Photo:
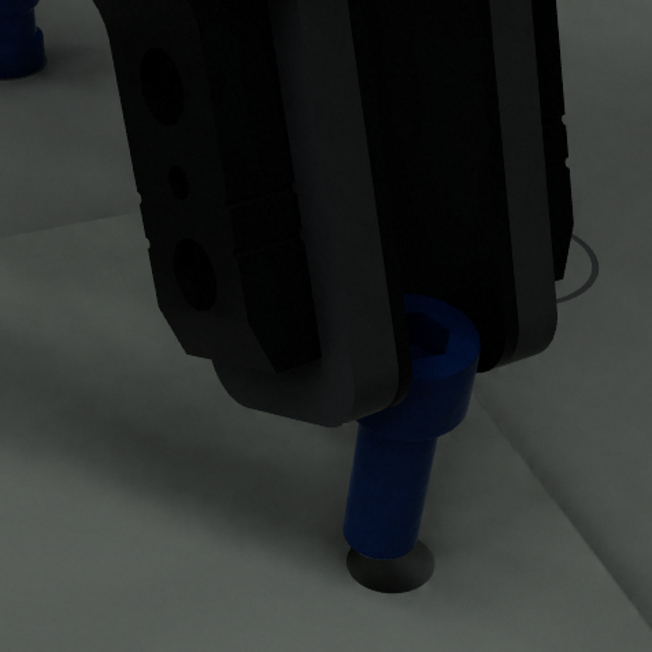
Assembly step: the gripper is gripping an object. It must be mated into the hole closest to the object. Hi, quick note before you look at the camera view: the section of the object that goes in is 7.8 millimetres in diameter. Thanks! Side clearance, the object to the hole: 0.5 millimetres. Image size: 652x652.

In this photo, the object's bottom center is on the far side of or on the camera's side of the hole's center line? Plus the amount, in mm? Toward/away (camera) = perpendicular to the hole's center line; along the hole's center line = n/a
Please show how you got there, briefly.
Bottom at (379, 534), hole at (390, 561)
Gap along the axis ≈ 2.8 mm
Pushed straight in, it lands at (378, 554)
Its miss has a component of 5.7 px away from the camera
Scale that way ≈ 6.64 px/mm
Offset = 5.7 / 6.64 = 0.9 mm
Answer: far side, 0.9 mm

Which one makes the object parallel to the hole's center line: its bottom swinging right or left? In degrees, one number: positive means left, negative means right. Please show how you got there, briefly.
Bottom at (379, 534)
20 mm back along its center line: (405, 389)
If it were straight, that would be at (387, 379)
The difference has a component of 18.4 px right
At about 10.59 px/mm, that's 18.4 / 10.59 = 1.7 mm
Its upper end leans asin(1.7 / 20) = 5° that way, so its bottom points left
Answer: -5

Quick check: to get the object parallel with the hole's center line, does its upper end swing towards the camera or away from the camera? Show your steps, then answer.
If it were straight, the object would be seen about 48° from end-on
It's seen about 44° from end-on
Its upper end leans 48 - 44 = 4° towards the camera, so its bottom points away from the camera
Answer: away

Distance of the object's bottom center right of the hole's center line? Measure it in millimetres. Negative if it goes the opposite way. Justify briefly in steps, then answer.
Bottom at (379, 534), hole at (390, 561)
Gap along the axis ≈ 2.8 mm
Pushed straight in, it lands at (378, 554)
Its miss has a component of 12.3 px left
Scale that way ≈ 9.69 px/mm
Offset = 12.3 / 9.69 = 1.3 mm
Answer: -1.3

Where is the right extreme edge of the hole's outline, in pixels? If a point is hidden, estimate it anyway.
(433, 563)

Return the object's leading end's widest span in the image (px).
76 px

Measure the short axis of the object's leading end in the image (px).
54 px

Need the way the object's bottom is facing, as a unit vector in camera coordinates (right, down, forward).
[-0.12, 0.71, 0.69]

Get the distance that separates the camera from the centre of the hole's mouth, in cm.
17.7 cm

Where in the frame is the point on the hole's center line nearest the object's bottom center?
(392, 541)
